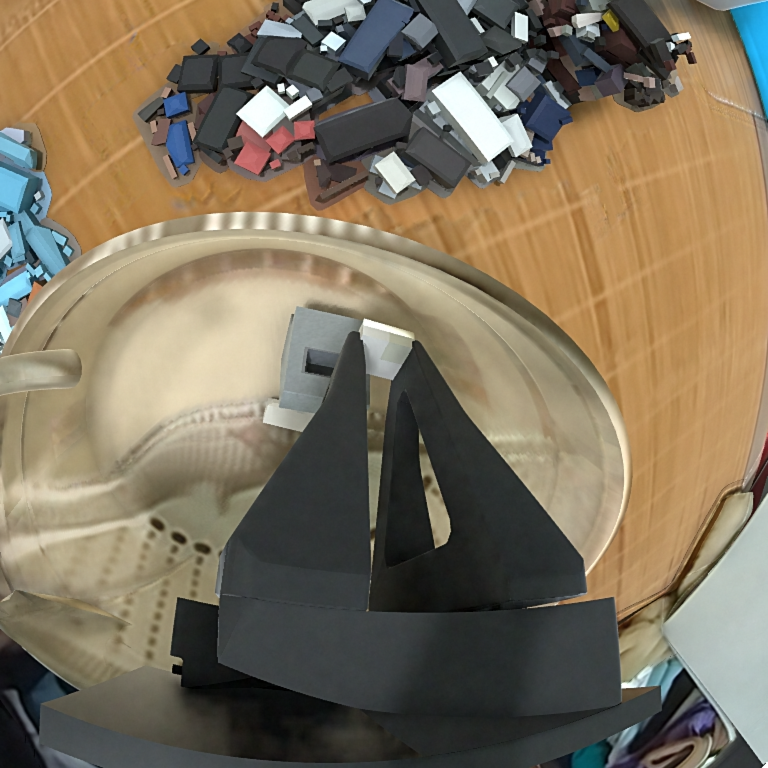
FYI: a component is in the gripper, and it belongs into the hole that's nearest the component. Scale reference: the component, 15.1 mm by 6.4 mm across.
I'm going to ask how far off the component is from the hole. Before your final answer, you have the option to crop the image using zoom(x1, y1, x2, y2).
zoom(300, 300, 510, 510)
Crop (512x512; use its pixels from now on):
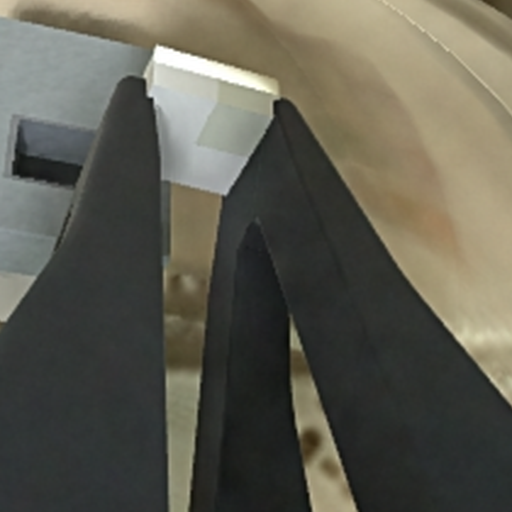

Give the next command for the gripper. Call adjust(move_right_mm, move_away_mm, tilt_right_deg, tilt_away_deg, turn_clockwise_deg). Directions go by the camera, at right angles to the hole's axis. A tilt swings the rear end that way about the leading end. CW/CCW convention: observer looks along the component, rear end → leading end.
adjust(-12.0, 9.5, 2, -5, -4)

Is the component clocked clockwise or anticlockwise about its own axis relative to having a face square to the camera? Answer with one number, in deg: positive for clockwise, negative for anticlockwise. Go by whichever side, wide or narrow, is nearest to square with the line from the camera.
-18

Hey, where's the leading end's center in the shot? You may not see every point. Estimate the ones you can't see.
[175, 162]

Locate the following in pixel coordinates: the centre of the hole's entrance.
[77, 158]

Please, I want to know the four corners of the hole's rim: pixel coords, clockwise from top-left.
[18, 118], [139, 142], [138, 198], [11, 175]

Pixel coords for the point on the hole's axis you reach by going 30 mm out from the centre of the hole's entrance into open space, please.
[137, 28]

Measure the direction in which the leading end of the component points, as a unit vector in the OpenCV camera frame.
[-0.34, 0.57, 0.75]

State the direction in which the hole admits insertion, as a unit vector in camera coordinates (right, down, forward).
[-0.35, 0.50, 0.80]

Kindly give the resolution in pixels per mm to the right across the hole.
6.7

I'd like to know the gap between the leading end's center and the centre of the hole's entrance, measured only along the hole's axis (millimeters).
21.9 mm

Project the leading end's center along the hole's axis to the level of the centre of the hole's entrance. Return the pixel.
[125, 244]

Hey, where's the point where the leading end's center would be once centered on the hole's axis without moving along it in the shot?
[119, 67]
